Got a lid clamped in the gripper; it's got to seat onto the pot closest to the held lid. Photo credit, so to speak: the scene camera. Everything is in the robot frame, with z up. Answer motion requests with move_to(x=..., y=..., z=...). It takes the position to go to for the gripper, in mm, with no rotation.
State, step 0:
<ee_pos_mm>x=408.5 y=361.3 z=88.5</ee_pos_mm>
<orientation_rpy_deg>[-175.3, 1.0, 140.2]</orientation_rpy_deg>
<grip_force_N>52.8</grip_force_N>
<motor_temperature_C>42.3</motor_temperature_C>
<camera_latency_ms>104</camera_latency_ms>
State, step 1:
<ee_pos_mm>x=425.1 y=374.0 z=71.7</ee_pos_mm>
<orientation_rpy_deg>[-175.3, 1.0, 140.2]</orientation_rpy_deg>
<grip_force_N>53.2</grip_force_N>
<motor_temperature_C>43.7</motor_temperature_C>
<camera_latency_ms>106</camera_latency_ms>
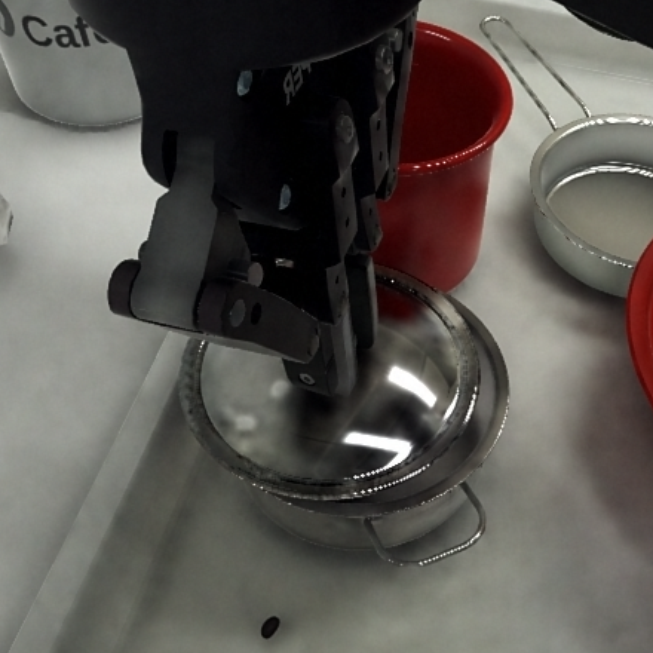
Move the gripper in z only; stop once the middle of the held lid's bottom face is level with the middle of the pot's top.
move_to(x=425.1, y=374.0, z=67.5)

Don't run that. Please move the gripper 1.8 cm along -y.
move_to(x=425.1, y=356.0, z=71.7)

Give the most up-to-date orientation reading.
[-175.3, 1.0, 140.2]

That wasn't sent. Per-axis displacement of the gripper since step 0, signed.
x=16.6 y=12.7 z=-16.8

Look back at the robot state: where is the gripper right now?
x=425.1 y=374.0 z=71.7
